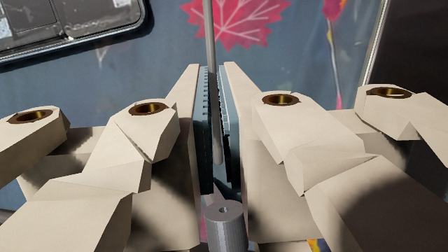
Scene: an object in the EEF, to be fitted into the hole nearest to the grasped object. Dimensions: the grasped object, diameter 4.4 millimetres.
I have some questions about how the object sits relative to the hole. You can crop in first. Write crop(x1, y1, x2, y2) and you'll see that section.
crop(120, 80, 290, 250)
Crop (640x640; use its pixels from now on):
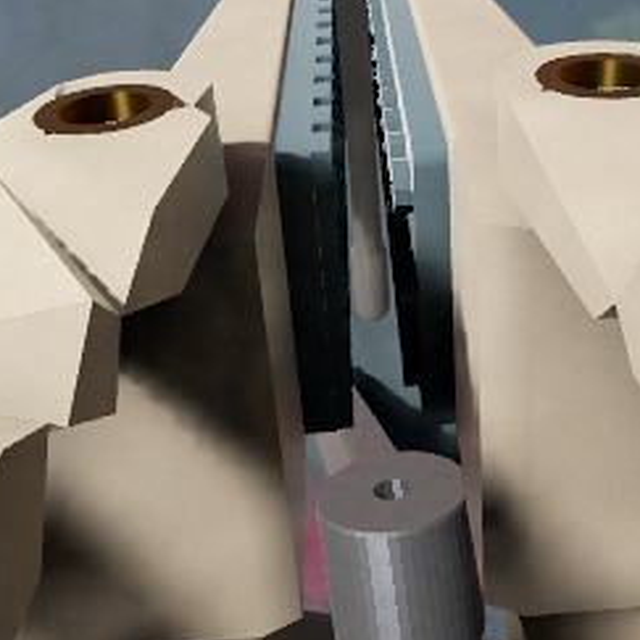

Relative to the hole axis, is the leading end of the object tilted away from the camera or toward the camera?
Away

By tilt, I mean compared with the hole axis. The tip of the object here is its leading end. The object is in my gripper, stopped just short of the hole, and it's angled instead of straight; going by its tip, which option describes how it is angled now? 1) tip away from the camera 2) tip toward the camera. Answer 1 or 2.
1

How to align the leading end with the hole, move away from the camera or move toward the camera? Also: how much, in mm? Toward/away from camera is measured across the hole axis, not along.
0 mm

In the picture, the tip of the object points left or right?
left

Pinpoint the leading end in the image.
(373, 313)

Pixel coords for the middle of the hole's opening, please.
(392, 489)

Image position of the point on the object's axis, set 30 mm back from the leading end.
(357, 84)

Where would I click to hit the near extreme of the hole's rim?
(393, 499)

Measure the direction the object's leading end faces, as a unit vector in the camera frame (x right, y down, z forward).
[0.05, 0.89, 0.45]

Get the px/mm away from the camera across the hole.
4.0

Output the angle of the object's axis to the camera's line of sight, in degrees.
55°

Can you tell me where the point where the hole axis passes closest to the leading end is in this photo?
(368, 313)

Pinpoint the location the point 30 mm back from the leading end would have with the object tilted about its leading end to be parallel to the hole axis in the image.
(341, 70)

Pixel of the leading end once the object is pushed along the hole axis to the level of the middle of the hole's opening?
(396, 488)

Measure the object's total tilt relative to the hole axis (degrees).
16°
